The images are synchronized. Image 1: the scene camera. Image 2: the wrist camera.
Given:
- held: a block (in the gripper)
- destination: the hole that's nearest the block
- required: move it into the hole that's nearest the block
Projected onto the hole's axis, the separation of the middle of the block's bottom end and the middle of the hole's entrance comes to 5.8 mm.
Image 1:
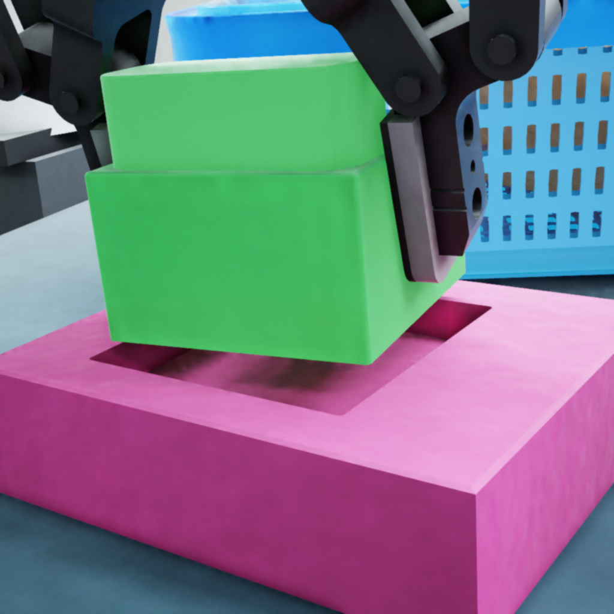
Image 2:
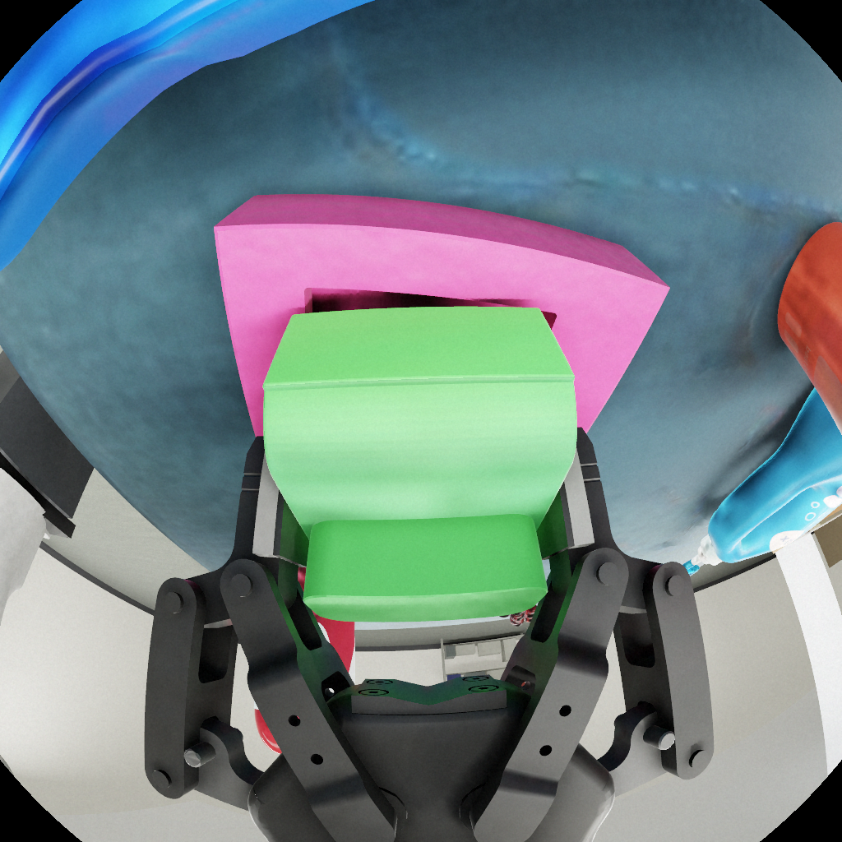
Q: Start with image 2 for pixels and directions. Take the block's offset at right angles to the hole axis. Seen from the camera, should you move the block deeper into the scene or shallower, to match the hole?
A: Deeper
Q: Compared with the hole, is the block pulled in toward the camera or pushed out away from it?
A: Pulled in
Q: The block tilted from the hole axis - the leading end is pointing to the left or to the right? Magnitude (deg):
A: Right, 1 degree
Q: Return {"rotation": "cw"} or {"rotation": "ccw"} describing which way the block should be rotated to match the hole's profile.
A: {"rotation": "cw"}
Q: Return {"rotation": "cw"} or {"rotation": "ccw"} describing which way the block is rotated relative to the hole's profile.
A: {"rotation": "ccw"}
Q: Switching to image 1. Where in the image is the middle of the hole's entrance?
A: [296, 332]
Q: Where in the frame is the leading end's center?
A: [297, 304]
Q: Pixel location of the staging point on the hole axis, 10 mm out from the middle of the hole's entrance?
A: [293, 291]
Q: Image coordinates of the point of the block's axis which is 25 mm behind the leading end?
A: [286, 199]
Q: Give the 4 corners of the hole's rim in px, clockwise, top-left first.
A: [87, 359], [265, 274], [493, 306], [341, 416]
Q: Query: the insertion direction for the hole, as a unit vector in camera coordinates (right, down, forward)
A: [0.07, 0.94, 0.32]
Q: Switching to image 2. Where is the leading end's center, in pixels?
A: [418, 399]
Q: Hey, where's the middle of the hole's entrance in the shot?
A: [419, 393]
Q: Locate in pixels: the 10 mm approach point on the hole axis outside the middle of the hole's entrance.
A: [421, 416]
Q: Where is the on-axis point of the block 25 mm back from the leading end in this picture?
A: [421, 470]
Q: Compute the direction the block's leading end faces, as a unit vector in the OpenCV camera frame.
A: [-0.03, -0.74, 0.68]
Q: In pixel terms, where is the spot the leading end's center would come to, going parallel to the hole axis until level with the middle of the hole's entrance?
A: [417, 386]
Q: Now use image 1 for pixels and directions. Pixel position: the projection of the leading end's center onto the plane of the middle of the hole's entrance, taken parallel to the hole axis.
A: [298, 327]
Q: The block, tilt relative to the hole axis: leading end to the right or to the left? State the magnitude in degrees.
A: Right, 1 degree
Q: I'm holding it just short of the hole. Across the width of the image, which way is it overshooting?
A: To the right.
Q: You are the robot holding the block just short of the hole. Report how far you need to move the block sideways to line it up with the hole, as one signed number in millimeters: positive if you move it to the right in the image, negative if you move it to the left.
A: -0.6 mm
